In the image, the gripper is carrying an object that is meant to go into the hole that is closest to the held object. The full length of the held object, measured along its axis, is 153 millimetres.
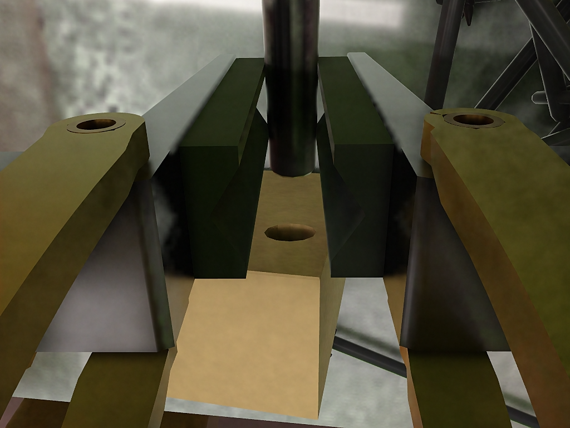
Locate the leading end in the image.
x=292, y=170

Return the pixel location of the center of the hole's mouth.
x=290, y=232

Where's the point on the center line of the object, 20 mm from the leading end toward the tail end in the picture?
x=292, y=102

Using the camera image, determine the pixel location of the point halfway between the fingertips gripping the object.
x=292, y=99

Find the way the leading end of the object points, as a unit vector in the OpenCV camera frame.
[0.02, 0.78, 0.62]

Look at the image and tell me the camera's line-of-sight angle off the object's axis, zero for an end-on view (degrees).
56

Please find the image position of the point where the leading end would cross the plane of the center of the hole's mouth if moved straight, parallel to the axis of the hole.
x=293, y=229

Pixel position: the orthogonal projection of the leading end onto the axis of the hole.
x=289, y=172

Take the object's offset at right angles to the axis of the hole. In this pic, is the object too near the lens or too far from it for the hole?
Too far

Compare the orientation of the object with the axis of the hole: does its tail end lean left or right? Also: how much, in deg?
0°

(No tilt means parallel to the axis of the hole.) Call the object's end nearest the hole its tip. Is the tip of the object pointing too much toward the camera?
No

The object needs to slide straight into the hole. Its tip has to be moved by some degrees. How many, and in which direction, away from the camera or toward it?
15 degrees, toward the camera.
